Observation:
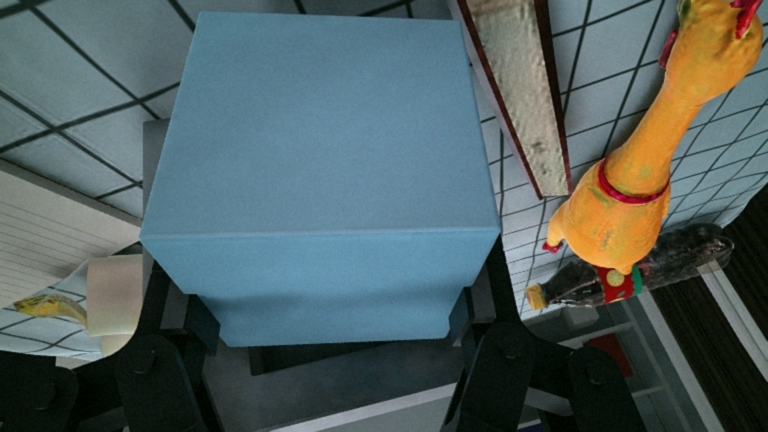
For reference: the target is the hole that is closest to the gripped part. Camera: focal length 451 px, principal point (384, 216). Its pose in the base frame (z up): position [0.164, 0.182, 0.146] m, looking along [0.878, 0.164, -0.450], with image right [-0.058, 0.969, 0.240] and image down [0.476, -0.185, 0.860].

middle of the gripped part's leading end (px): (339, 250)
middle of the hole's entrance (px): (338, 257)
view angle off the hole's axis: 23°
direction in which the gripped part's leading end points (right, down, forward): [-0.05, 0.54, 0.84]
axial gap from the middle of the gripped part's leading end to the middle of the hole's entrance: 4 mm
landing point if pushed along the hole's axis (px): (339, 254)

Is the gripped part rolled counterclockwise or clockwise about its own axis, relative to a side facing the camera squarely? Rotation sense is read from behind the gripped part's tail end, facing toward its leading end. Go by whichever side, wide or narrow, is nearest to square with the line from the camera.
clockwise

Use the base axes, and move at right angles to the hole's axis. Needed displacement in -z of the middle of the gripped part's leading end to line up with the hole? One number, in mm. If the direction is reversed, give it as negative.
-1

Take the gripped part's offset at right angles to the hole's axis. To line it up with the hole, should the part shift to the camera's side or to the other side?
the camera's side

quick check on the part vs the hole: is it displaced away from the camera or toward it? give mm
away from the camera, 1 mm

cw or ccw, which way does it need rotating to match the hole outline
ccw

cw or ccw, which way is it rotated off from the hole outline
cw

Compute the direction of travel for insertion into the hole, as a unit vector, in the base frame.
[1.00, 0.00, 0.00]

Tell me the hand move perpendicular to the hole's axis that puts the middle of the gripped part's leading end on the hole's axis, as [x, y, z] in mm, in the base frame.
[0.0, -0.5, 0.9]

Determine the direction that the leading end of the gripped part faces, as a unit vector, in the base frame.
[1.00, -0.01, 0.07]

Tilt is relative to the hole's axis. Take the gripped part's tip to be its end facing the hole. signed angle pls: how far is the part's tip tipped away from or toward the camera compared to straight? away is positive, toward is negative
-4°

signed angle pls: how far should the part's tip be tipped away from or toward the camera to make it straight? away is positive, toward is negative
+4°
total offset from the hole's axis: 1 mm
